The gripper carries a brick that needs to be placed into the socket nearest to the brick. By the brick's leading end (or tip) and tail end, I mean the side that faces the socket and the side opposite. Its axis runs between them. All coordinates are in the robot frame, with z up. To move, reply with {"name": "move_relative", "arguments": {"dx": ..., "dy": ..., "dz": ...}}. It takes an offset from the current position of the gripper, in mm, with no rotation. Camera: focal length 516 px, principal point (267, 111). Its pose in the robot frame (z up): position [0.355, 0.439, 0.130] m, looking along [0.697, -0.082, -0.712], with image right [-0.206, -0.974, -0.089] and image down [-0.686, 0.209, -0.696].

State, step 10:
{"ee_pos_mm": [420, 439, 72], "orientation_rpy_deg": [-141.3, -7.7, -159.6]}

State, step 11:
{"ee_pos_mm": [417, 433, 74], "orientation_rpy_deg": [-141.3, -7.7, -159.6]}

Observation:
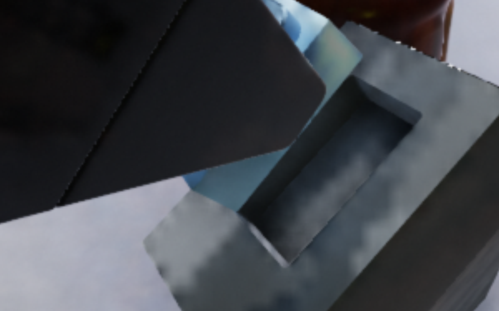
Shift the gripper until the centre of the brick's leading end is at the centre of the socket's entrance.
{"name": "move_relative", "arguments": {"dx": -5, "dy": -7, "dz": -10}}
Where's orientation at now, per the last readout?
[-141.3, -7.7, -159.6]
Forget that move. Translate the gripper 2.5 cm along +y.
{"name": "move_relative", "arguments": {"dx": 0, "dy": 25, "dz": 0}}
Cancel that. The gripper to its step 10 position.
{"name": "move_relative", "arguments": {"dx": 3, "dy": 6, "dz": -2}}
